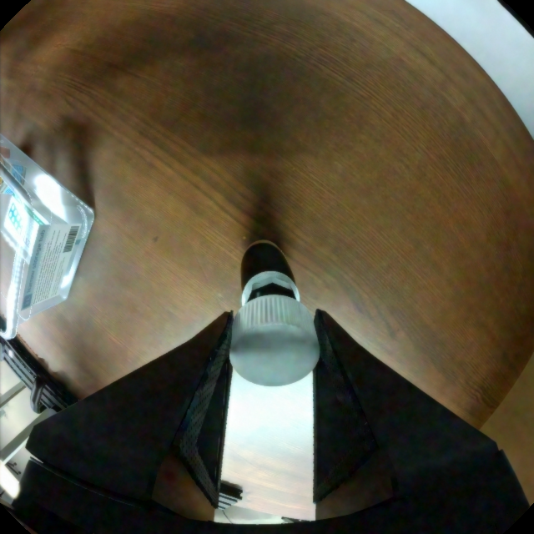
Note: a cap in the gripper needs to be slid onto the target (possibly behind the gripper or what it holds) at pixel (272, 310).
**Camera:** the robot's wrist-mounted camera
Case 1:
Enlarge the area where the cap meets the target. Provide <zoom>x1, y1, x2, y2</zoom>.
<zoom>190, 280, 340, 430</zoom>
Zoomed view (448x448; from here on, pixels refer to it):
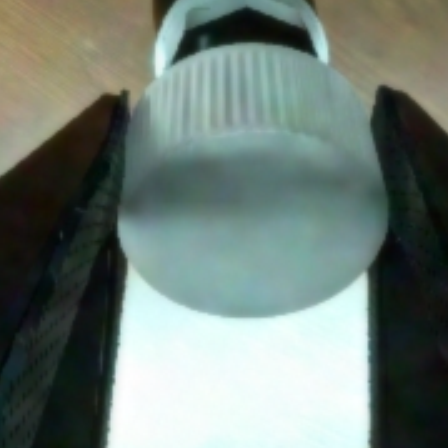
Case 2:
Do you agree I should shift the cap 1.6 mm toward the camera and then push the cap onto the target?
No. Tilt the cap's back end 2 deg right and 14 deg toward the camera, pivoting on its leading end. Then make that move, and slide it straight on.
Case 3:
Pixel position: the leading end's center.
(248, 147)
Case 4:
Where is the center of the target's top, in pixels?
(246, 90)
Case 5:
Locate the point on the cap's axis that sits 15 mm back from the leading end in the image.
(254, 231)
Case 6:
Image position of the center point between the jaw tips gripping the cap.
(250, 144)
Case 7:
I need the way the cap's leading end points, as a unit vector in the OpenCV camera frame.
[-0.02, -0.40, 0.92]
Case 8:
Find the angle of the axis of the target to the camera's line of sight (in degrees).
19 deg
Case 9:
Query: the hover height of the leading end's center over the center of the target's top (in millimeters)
17.2 mm
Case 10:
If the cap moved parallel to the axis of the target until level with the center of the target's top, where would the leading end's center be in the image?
(243, 101)
